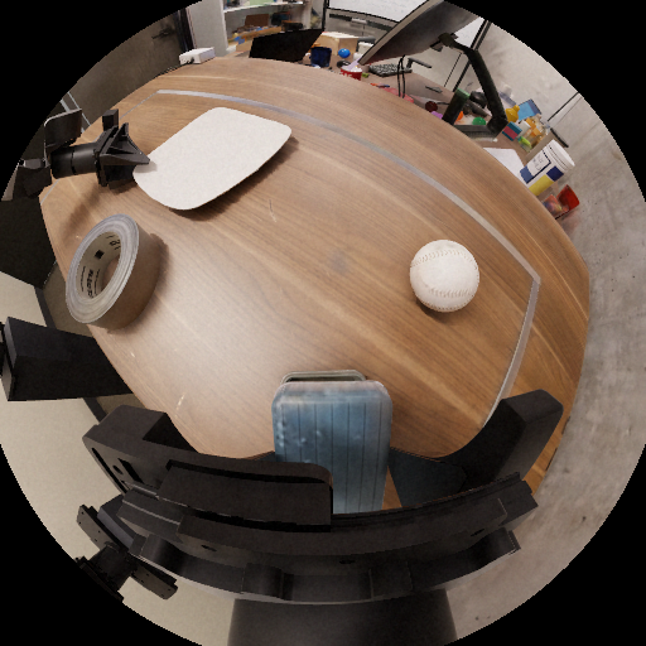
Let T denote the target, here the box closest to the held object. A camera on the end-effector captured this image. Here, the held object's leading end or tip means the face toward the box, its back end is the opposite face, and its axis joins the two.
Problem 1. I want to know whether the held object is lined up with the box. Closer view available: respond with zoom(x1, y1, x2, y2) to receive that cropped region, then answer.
zoom(210, 260, 490, 540)
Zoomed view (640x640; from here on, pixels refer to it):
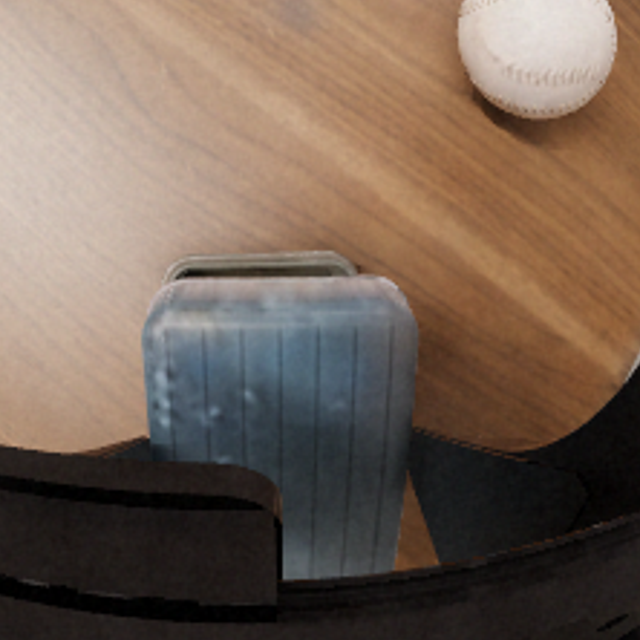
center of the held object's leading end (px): (279, 452)
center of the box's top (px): (265, 406)
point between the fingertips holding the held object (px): (279, 448)
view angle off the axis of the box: 18 deg
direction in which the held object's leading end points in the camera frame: [0.01, 0.01, 1.00]

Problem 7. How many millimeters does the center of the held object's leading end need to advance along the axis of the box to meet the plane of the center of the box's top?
Unclear at this size: roughly 22 to 45 mm. A closer look would help.
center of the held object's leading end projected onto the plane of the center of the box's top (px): (267, 416)

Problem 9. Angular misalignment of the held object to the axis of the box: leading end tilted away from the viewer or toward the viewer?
toward

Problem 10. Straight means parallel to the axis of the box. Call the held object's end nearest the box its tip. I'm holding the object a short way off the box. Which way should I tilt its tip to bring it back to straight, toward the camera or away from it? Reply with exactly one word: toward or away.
away

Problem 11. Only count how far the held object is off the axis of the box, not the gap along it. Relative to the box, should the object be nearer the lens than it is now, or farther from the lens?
Nearer

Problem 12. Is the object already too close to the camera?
No

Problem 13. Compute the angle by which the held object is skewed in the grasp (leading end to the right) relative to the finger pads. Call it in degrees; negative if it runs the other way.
0

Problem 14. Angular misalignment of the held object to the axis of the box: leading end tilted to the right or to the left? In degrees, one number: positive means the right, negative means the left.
8

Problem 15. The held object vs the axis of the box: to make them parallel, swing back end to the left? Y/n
no
